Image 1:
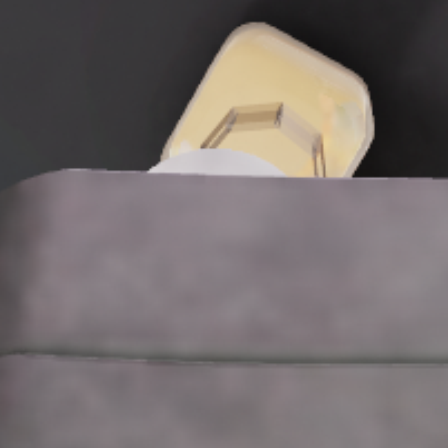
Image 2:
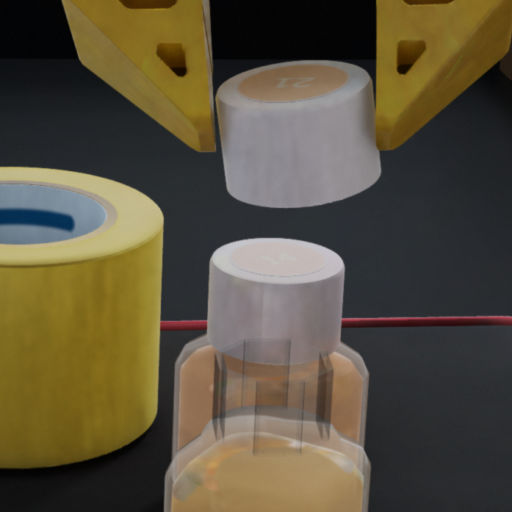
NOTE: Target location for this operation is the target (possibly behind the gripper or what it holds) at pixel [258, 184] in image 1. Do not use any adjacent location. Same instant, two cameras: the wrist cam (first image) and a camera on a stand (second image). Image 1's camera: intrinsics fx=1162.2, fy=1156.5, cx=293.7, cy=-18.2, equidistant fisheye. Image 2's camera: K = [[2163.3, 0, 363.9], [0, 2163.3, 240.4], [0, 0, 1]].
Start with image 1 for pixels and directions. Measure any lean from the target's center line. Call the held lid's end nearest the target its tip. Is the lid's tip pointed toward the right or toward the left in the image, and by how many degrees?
Toward the left, 8.2°
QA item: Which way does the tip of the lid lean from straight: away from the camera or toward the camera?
The tip leans 4.8° away from the camera.
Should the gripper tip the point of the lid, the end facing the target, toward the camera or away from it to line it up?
Toward the camera
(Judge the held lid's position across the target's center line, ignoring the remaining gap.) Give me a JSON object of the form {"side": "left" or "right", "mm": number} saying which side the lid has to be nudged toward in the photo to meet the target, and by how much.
{"side": "right", "mm": 4}
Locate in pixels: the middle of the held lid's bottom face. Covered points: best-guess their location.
[214, 248]
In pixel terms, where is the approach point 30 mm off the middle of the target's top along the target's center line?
[244, 241]
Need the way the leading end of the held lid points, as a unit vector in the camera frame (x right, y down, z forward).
[-0.12, -0.06, 0.99]
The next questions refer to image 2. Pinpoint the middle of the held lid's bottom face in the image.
[304, 180]
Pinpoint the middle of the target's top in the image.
[274, 360]
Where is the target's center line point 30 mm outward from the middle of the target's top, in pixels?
[281, 210]
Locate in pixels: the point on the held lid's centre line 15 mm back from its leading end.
[295, 102]
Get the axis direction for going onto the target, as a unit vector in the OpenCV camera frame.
[-0.06, 0.94, 0.34]
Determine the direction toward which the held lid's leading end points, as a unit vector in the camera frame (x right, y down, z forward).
[0.09, 0.92, 0.38]
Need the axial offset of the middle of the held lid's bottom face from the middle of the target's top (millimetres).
36 mm
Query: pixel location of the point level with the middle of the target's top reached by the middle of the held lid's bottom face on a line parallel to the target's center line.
[293, 363]
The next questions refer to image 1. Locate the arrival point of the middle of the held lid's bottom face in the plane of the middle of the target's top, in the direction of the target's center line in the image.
[236, 177]
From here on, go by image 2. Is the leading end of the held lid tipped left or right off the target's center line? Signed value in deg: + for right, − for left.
9.0
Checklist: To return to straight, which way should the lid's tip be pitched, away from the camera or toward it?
The tip should be pitched 2.9° toward the camera.
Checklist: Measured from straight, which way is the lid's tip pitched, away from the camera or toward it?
The tip is pitched 2.9° away from the camera.
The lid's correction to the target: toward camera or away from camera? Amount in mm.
Away from camera, 1 mm.
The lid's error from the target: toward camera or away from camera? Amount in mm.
Toward camera, 1 mm.
